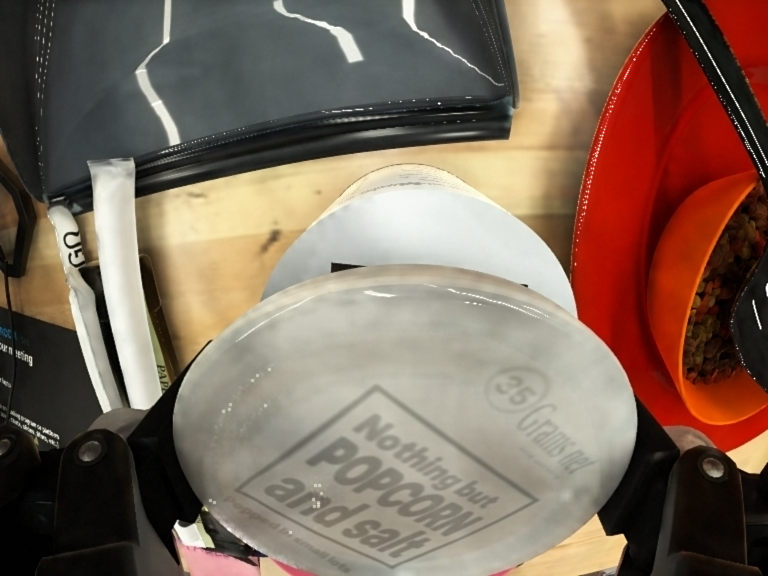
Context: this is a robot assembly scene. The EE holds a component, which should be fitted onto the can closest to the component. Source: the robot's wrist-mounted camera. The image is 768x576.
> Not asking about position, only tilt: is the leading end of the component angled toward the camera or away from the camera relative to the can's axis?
Toward
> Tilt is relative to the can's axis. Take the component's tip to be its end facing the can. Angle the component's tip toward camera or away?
away
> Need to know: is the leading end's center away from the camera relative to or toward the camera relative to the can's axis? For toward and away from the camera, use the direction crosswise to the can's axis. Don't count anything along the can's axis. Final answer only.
Away
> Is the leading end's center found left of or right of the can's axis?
Left
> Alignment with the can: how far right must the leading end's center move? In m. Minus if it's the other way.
0.0031
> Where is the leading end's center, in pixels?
[404, 469]
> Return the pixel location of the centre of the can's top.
[418, 362]
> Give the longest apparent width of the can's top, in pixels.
325 px
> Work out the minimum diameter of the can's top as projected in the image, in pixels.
286 px
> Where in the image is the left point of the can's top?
[256, 362]
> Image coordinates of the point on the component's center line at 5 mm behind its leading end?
[404, 492]
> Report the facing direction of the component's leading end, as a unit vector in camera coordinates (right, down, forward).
[0.04, -0.43, 0.90]
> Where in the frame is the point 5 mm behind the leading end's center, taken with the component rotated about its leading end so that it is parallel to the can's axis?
[403, 490]
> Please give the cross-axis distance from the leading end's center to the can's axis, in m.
0.0073 m
